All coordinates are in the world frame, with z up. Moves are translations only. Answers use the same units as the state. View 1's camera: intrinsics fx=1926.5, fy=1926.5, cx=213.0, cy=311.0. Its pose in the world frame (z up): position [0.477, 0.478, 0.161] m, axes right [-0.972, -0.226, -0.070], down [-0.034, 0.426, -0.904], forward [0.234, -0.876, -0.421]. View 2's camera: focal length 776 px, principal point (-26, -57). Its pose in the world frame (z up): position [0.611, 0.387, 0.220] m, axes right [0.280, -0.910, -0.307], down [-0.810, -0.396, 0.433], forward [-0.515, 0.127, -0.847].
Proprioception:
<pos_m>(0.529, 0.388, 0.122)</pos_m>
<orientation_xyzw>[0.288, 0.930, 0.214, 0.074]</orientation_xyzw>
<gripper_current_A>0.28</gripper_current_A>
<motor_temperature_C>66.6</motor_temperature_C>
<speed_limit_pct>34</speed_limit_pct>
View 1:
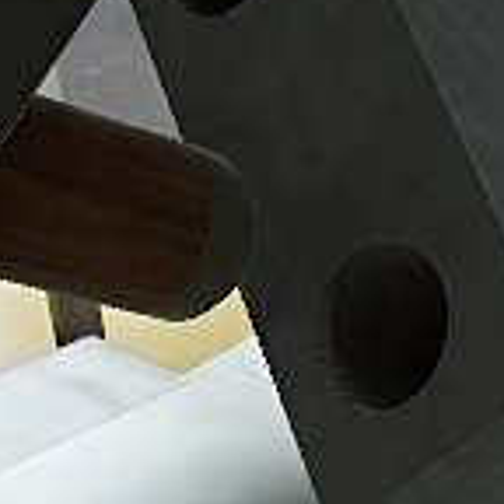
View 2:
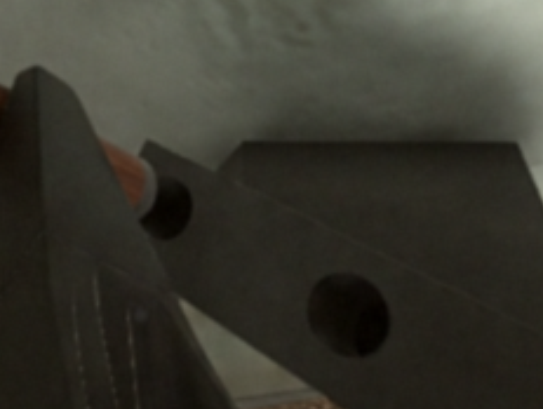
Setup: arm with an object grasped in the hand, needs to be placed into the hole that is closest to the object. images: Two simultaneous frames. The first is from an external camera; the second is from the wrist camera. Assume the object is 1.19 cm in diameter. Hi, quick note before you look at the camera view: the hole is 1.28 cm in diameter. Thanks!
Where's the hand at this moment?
(0.529, 0.388, 0.122)

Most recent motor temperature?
66.6 C

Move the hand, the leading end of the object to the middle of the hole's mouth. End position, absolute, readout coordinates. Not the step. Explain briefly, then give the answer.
Now at (0.529, 0.388, 0.122)
Move by (-0.010, -0.009, -0.010)
x: 0.529 - 0.010 = 0.519
y: 0.388 - 0.009 = 0.379
z: 0.122 - 0.010 = 0.112
Answer: (0.519, 0.379, 0.112)

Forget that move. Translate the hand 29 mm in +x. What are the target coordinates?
(0.558, 0.388, 0.122)
